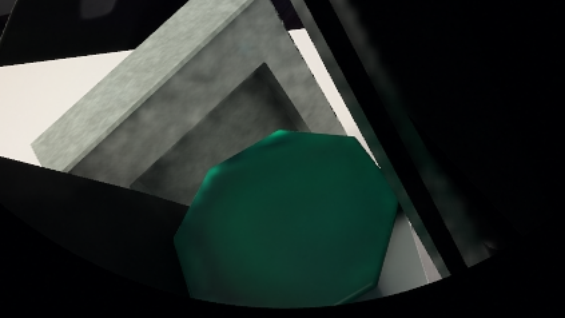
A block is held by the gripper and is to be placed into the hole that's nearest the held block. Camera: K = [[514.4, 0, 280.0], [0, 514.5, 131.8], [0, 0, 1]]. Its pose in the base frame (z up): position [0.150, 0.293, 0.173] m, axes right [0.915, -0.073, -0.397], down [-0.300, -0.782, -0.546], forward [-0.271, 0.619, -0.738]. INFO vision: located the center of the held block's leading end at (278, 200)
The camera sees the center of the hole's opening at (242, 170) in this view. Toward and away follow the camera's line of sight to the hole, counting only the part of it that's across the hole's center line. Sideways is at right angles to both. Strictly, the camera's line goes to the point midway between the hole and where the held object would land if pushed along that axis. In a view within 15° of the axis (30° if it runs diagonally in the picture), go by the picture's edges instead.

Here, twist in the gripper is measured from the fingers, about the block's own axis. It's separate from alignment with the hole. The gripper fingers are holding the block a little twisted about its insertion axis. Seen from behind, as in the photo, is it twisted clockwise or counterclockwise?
Clockwise
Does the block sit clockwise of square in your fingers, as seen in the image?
Yes
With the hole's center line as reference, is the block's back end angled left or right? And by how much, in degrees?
Left, 14°
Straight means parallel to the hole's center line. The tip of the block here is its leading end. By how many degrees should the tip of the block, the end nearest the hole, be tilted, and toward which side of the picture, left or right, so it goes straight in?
14° to the left
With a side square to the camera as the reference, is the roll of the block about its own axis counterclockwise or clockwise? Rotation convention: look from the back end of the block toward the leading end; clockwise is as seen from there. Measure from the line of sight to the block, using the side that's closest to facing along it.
Counterclockwise
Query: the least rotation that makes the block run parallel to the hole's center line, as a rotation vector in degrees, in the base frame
[1, 1, 14]
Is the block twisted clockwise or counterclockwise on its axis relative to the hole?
Clockwise
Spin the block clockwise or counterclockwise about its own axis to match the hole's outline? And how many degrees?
Counterclockwise, 5°
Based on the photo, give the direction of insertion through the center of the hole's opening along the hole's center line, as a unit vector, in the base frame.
[-0.56, 0.83, 0.00]
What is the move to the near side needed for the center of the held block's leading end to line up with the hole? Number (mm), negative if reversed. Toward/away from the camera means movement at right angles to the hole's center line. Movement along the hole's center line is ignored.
0
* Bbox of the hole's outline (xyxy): [128, 59, 328, 259]
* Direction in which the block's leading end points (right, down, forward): [-0.37, -0.62, 0.69]
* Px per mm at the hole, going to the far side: 2.8
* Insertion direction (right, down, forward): [-0.57, -0.48, 0.66]
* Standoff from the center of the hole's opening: 14 mm
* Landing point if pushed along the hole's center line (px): (244, 166)
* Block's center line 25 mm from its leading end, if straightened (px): (354, 276)
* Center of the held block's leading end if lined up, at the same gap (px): (276, 204)
